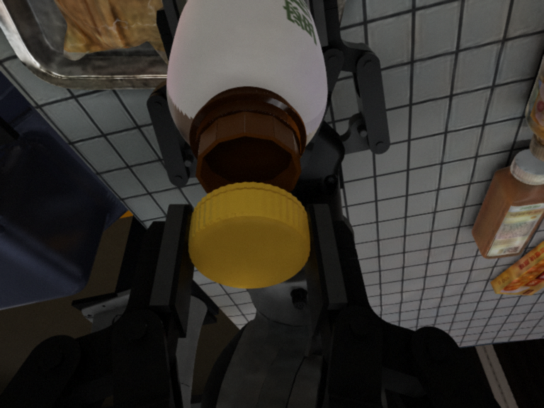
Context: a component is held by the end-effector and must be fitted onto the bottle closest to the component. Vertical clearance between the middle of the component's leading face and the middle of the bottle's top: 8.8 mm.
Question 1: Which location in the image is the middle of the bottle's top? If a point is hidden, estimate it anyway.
[248, 173]
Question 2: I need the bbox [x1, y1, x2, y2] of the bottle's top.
[196, 133, 301, 206]
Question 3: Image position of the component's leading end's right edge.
[307, 224]
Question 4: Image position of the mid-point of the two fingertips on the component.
[249, 232]
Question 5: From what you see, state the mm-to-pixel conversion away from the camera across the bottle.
2.2
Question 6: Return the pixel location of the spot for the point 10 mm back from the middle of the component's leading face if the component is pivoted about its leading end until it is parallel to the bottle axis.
[250, 249]
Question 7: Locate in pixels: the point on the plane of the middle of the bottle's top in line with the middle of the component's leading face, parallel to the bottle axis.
[249, 205]
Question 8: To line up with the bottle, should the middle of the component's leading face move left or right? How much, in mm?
left, 0.3 mm
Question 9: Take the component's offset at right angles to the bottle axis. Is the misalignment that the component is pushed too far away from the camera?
Yes
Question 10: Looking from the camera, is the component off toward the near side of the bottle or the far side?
Far side
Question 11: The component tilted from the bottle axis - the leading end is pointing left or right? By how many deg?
right, 1°
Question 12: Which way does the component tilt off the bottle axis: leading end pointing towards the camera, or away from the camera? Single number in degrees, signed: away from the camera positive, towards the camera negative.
6
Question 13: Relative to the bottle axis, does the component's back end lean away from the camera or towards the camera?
towards
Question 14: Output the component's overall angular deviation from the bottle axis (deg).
6°
